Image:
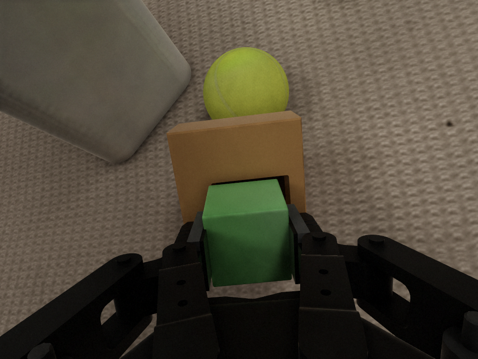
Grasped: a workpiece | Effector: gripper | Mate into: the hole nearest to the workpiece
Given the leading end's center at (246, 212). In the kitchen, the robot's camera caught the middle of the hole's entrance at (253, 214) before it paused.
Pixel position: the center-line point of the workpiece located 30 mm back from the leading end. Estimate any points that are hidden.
(248, 242)
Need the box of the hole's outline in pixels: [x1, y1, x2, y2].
[210, 174, 293, 251]
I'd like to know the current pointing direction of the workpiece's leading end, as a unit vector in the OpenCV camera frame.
[-0.01, -0.35, 0.94]
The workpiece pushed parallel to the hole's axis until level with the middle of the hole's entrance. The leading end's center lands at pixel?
(246, 211)
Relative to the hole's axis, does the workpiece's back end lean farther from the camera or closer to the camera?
Farther
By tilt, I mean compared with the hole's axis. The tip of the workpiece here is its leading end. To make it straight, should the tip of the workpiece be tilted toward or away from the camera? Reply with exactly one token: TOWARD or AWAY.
AWAY
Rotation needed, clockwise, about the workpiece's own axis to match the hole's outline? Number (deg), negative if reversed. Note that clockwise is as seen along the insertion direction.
-1
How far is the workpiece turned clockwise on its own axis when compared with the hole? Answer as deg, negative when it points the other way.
1
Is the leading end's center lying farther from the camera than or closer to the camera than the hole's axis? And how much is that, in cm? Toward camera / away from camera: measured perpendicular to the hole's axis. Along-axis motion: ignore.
Closer, 0.22 cm
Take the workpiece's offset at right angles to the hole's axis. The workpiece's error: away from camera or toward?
Toward the camera.
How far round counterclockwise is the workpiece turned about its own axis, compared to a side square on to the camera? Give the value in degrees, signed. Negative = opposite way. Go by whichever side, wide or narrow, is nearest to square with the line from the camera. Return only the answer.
1
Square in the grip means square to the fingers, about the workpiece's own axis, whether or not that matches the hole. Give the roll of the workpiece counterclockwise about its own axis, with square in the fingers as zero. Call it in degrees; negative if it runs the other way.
1
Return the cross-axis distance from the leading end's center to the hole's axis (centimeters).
0.46 cm
